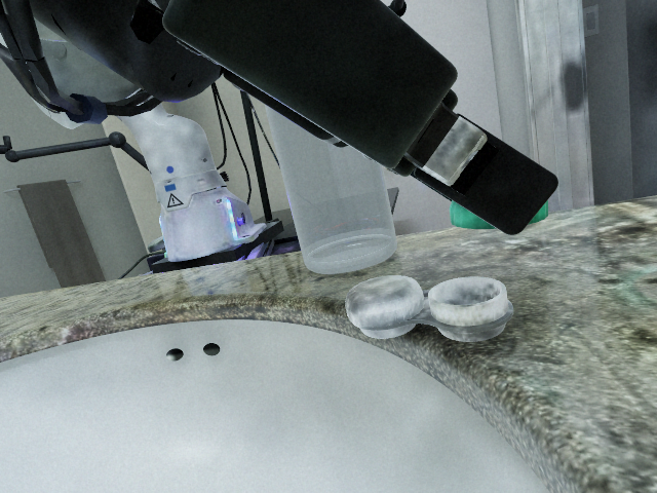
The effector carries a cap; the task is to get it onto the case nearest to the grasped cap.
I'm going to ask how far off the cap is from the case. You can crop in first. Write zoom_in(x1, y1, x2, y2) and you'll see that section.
zoom_in(367, 100, 657, 390)
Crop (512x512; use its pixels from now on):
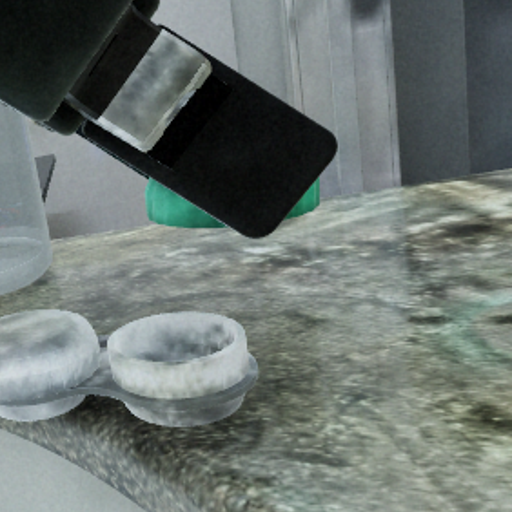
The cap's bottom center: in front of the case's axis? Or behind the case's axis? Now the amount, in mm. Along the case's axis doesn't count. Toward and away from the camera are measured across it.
behind, 8.9 mm
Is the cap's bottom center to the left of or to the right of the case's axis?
right
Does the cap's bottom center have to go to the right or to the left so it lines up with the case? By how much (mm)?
left, 13.8 mm
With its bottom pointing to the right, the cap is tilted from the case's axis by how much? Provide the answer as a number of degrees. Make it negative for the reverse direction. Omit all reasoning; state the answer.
-3.3
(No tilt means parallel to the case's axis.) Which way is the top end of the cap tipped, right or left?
It's tipped right.
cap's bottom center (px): (229, 209)
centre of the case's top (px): (173, 335)
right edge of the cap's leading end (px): (319, 201)
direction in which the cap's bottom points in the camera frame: [0.16, 0.96, 0.23]
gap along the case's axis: 22.8 mm
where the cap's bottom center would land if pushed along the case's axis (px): (242, 313)
